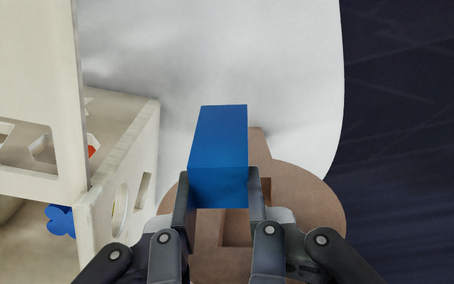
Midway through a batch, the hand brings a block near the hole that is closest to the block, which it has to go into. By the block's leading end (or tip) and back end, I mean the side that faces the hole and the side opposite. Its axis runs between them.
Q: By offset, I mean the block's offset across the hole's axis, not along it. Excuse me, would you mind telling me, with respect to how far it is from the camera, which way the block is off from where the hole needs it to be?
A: Too far from the camera
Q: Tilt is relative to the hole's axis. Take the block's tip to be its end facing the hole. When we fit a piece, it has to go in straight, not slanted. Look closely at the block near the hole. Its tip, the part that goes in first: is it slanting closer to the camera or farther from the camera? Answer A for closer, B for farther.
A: B
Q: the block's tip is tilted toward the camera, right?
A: no
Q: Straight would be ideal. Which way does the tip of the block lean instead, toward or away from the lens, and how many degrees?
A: Away from the lens, 6°
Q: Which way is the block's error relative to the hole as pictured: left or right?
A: Left
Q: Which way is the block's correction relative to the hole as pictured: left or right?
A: Right
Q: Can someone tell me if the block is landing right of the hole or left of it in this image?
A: It's landing left of it.
